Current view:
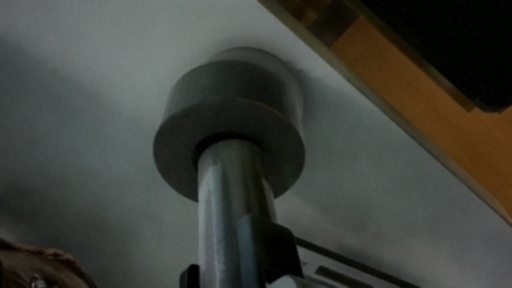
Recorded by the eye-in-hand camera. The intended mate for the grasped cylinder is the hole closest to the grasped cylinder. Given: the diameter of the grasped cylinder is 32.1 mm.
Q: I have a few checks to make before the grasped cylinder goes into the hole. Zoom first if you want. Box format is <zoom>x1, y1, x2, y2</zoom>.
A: <zoom>150, 100, 290, 240</zoom>
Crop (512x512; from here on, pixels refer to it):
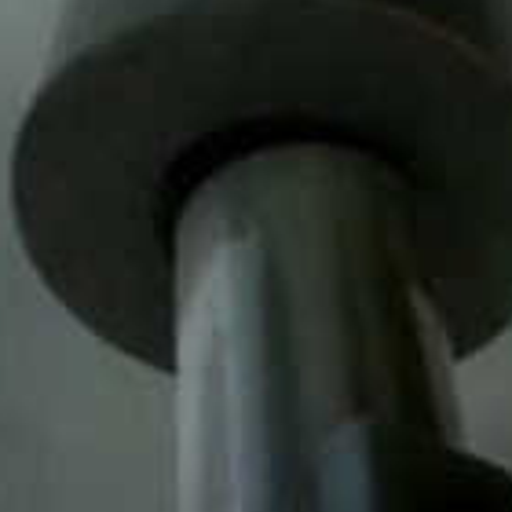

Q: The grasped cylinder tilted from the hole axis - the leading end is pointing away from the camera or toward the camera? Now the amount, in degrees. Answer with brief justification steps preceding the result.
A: If it were straight, the grasped cylinder would be seen about 44° from end-on
It's seen about 44° from end-on
Its rear end leans 44 - 44 = 0°
=> 0°

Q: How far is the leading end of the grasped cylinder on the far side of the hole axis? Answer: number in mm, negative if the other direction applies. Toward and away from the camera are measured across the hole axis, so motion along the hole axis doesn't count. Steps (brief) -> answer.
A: Leading end at (301, 234), hole at (289, 222)
Gap along the axis ≈ 3.9 mm
Pushed straight in, it lands at (302, 214)
Its miss has a component of 9.7 px toward the camera
Scale that way ≈ 5.51 px/mm
Offset = 9.7 / 5.51 = 1.8 mm
=> -1.8

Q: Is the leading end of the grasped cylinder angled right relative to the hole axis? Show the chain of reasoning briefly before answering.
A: Leading end at (301, 234)
30 mm back along its center line: (321, 417)
If it were straight, that would be at (287, 417)
The difference has a component of 33.2 px right
At about 8.78 px/mm, that's 33.2 / 8.78 = 3.8 mm
Its rear end leans asin(3.8 / 30) = 7° that way, so its leading end points left
=> no

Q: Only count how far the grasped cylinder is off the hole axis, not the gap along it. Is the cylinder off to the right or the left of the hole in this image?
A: The right

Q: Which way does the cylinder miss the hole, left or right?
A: right
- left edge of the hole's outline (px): (151, 212)
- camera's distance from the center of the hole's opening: 18.9 cm
